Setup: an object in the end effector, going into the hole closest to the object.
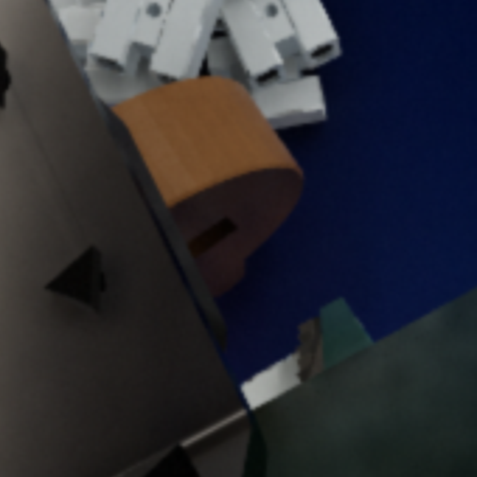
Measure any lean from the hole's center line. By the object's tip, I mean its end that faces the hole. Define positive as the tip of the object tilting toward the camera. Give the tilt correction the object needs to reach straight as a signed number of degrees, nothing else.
7
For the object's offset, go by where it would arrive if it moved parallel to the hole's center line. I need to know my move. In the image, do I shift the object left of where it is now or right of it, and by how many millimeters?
Left of it, 2.2 mm
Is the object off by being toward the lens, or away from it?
Away from the lens, 5.2 mm.
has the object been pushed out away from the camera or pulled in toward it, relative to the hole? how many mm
pushed out away from the camera, 5.2 mm
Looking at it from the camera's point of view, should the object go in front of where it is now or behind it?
front
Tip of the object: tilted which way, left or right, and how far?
5° to the right
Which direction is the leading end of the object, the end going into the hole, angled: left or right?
right
